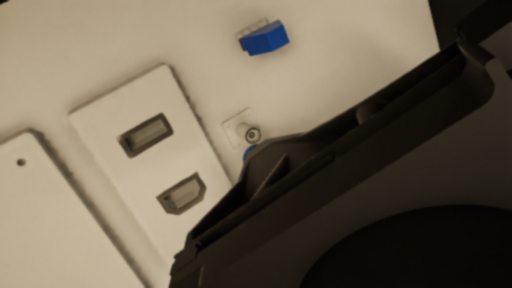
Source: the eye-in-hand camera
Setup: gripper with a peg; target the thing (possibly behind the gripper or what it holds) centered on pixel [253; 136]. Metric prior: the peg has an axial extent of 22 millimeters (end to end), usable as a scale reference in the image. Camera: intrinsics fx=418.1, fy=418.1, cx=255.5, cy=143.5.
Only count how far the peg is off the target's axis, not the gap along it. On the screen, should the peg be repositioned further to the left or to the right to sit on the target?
It should be repositioned further to the right.
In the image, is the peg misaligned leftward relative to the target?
Yes
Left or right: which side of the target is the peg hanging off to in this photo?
left
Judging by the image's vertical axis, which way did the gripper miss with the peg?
Down
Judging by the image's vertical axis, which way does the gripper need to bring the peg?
Up
